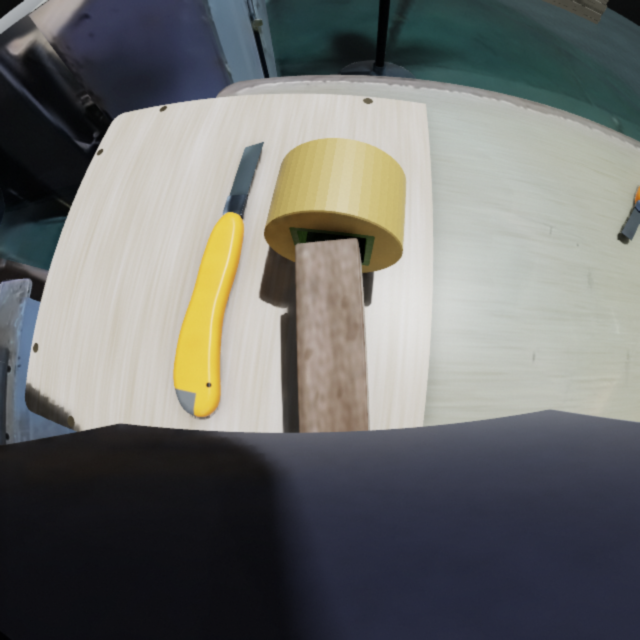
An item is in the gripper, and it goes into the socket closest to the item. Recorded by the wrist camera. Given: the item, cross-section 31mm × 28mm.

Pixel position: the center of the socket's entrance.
(332, 247)
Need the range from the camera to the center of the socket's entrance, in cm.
18.5 cm
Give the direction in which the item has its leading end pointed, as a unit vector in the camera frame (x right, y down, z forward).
[-0.03, -0.98, 0.19]
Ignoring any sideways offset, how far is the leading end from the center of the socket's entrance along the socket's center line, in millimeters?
5.7 mm
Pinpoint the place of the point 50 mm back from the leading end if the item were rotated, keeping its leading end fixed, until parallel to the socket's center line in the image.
(315, 345)
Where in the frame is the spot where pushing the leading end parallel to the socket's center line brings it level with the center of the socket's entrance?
(331, 241)
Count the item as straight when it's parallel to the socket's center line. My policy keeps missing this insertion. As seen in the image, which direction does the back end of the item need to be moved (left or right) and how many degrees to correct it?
Left, 10 degrees
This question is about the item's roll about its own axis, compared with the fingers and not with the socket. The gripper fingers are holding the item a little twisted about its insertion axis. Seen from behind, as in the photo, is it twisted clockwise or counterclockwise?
Counterclockwise
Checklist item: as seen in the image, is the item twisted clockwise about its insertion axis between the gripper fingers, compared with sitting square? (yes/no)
No
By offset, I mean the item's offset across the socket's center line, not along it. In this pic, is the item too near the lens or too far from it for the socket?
Too near
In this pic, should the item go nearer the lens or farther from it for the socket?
Farther
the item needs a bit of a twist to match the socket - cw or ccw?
cw
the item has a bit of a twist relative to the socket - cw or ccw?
ccw
